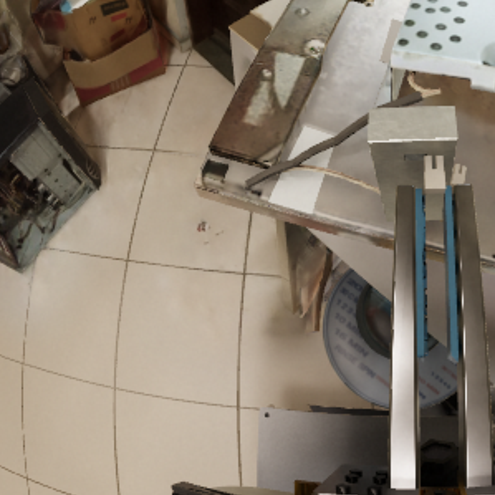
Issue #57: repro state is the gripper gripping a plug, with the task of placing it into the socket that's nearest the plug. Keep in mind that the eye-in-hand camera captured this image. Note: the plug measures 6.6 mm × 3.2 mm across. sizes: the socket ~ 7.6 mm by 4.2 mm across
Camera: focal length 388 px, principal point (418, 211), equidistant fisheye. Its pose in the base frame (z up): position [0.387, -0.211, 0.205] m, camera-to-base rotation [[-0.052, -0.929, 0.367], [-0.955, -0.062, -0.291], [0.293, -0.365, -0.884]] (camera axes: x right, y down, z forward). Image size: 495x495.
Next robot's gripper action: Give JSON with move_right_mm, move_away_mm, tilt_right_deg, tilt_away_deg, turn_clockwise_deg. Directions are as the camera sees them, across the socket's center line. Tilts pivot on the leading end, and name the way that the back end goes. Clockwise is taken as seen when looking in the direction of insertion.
{"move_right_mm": -5.9, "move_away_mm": 0.1, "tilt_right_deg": 1, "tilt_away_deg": 7, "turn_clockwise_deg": 1}
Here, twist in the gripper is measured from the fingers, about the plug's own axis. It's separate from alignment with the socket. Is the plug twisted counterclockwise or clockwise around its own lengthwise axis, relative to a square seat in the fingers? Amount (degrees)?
Hard to tell from this view: somewhere between 9.0 deg clockwise and 30.0 deg counterclockwise. I'd look again from closer, or from another side.
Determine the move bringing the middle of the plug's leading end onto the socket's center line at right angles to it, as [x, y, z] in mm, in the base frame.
[0.1, 5.6, -2.0]
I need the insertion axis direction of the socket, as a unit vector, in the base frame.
[1.00, -0.02, 0.00]
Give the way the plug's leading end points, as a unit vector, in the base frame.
[0.99, -0.07, -0.12]
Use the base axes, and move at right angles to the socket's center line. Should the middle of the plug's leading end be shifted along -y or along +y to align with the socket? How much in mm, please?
5.6 mm +y
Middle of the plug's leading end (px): (433, 158)
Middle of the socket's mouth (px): (415, 157)
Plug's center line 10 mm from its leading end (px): (434, 183)
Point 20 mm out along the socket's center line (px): (417, 212)
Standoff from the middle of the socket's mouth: 0.7 mm
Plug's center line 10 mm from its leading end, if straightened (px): (435, 185)
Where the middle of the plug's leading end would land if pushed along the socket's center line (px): (433, 156)
